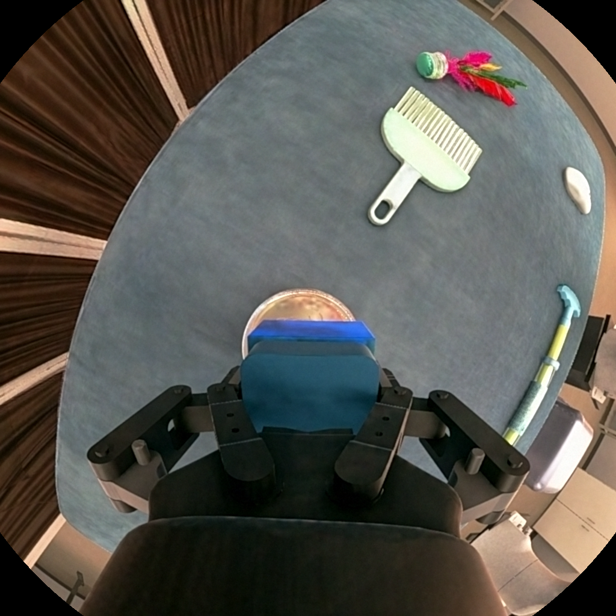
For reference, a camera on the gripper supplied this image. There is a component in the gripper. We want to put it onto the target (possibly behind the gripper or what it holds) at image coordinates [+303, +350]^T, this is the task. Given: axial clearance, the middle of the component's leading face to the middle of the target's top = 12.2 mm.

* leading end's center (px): (311, 368)
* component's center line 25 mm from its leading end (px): (310, 385)
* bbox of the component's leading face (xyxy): [262, 319, 363, 409]
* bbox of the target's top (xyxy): [242, 288, 361, 404]
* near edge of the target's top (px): (282, 292)
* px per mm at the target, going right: 1.5
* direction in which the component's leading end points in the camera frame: [0.04, -0.16, 0.99]
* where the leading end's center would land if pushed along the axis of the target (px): (309, 362)
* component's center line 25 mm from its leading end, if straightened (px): (317, 382)
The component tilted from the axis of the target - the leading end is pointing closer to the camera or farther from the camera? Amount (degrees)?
1° closer
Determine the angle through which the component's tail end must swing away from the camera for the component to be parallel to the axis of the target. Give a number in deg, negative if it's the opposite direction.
-1
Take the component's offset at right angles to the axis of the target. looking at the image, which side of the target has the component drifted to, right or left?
right
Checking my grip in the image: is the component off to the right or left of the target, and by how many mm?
Right, 1.3 mm
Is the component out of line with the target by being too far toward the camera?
No
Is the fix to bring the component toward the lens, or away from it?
Toward the lens, 9.7 mm.
